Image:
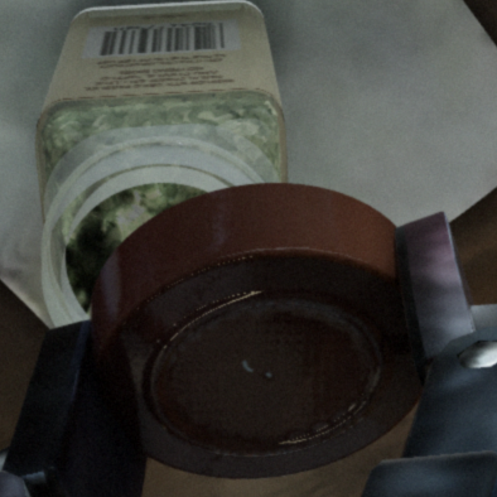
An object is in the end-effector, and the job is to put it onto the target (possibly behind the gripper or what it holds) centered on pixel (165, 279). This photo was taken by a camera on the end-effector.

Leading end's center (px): (257, 306)
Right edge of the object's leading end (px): (421, 291)
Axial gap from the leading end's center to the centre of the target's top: 28.2 mm
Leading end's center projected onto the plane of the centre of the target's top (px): (249, 231)
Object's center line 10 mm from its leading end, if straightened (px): (260, 338)

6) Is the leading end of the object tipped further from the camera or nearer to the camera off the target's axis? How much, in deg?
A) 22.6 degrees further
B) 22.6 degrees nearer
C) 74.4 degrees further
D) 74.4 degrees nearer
B

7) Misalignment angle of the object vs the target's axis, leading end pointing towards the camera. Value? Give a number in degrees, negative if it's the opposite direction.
22.6

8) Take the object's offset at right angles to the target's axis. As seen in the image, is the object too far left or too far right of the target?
Too far right

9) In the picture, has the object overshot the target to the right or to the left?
It has overshot to the right.

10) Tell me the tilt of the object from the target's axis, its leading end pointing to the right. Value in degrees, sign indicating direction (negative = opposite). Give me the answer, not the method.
-4.6

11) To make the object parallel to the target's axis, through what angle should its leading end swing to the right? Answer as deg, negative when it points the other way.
4.6

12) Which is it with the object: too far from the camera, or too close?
Too close to the camera, 7.5 mm.

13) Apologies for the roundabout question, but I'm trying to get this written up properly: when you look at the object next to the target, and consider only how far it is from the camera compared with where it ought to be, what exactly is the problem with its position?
It's too close to the camera
